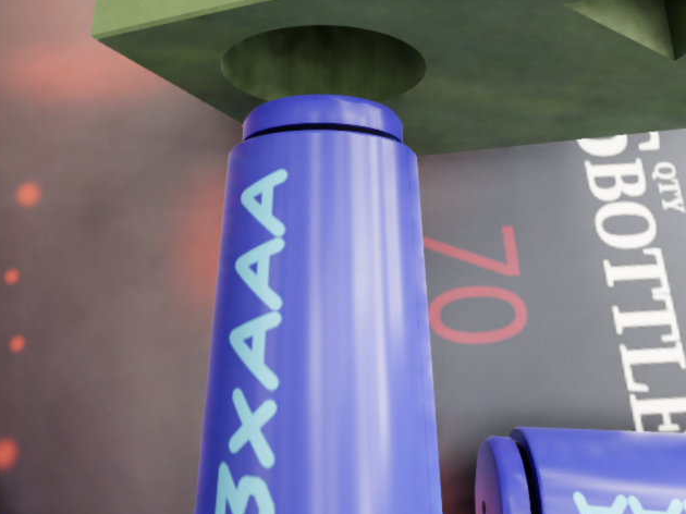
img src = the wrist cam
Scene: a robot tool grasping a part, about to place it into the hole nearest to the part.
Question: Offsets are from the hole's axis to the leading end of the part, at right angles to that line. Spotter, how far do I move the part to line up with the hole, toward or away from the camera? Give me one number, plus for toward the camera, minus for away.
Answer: +2 mm

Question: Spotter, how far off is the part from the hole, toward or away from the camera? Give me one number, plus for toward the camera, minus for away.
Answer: -2 mm

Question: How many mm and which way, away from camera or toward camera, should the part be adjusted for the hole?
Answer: 2 mm toward the camera.
